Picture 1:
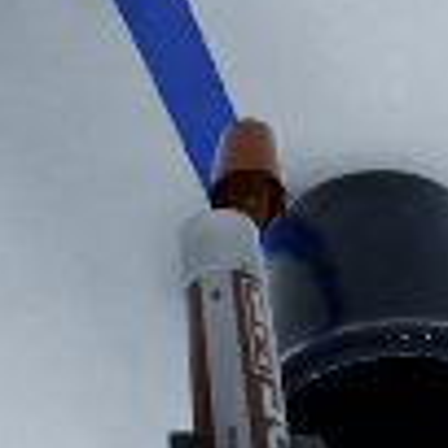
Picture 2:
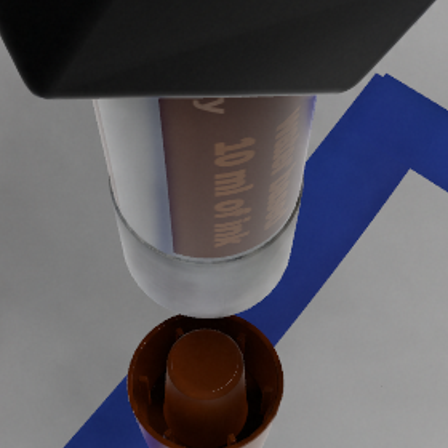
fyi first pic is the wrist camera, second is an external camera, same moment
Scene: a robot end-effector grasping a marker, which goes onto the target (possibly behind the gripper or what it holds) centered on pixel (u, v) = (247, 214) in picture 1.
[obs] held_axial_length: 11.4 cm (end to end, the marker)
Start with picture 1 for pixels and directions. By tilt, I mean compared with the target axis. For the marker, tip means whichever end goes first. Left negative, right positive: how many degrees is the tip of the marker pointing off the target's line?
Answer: -8°
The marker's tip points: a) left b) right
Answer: a
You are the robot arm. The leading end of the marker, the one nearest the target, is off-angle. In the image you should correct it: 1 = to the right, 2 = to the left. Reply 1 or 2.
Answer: 1
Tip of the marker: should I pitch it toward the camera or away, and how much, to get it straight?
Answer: Away, 5°
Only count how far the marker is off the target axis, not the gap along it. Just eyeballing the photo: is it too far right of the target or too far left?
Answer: It's too far left.
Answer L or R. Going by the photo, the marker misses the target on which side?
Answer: L
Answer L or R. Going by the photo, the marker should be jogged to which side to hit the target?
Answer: R
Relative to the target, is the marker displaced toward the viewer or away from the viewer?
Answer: Toward the viewer
